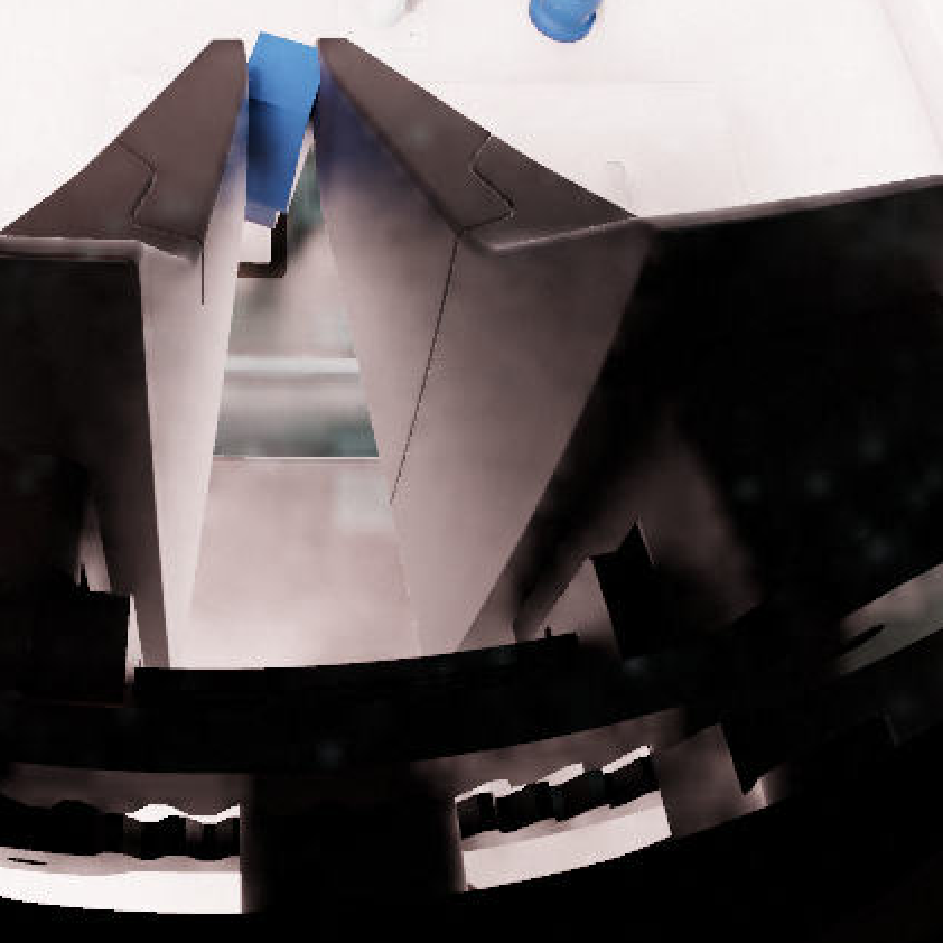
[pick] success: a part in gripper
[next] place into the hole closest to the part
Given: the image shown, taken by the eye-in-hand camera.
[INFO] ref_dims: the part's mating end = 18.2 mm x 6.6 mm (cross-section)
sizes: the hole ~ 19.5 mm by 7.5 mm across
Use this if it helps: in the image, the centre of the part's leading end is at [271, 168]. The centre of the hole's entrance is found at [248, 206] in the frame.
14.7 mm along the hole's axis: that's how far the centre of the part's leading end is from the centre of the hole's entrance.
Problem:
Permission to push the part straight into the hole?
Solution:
No. Turn the part 17 degrees counterclockwise, as seen from its top. Move the part 0.3 cm left. Then guide it straight in.
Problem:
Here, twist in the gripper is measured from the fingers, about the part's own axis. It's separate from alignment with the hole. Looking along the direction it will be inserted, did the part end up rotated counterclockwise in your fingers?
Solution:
No
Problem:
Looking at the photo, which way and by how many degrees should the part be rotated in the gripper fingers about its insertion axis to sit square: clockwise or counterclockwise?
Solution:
counterclockwise, 20°
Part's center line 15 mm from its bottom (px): [278, 116]
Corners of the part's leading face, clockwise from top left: [268, 111], [310, 123], [273, 229], [228, 215]
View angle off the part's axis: 27 degrees
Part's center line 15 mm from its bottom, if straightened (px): [277, 117]
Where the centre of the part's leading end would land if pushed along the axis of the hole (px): [266, 208]
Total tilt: 1 degree
